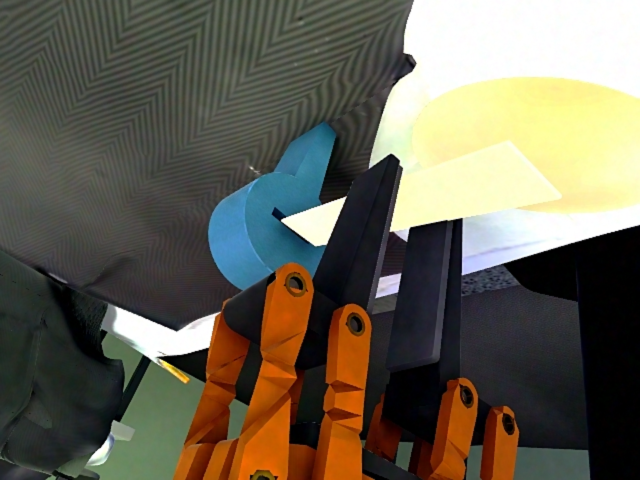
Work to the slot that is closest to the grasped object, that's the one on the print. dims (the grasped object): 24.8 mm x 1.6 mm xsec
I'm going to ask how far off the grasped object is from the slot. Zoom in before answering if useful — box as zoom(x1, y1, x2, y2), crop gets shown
zoom(220, 160, 360, 300)
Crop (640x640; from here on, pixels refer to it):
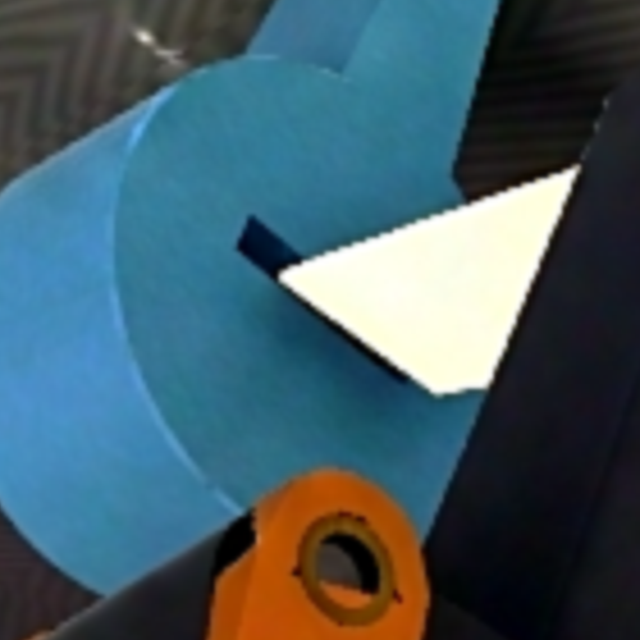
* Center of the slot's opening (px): [328, 301]
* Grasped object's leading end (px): [361, 333]
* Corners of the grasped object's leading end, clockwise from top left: [284, 269], [441, 384], [435, 395], [277, 280]
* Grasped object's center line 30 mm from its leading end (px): [484, 300]
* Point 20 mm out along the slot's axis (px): [439, 252]
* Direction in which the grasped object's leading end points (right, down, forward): [-0.48, 0.10, 0.87]
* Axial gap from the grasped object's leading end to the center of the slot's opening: 3.6 mm
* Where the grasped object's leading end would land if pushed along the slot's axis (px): [342, 341]
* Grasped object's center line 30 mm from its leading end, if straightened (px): [537, 259]
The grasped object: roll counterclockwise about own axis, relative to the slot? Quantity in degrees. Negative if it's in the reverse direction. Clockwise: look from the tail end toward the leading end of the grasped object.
-0.8
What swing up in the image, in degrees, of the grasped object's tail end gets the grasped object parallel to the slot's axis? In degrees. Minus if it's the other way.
3.4
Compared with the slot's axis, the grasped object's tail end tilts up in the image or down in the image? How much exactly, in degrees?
Down, 3.4 deg
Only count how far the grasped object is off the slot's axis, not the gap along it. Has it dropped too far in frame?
Yes
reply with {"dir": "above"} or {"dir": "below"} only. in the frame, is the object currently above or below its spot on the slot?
{"dir": "below"}
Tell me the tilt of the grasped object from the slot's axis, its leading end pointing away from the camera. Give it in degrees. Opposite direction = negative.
17.9
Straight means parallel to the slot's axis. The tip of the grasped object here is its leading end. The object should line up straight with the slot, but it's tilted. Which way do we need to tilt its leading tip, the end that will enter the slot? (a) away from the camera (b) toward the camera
b
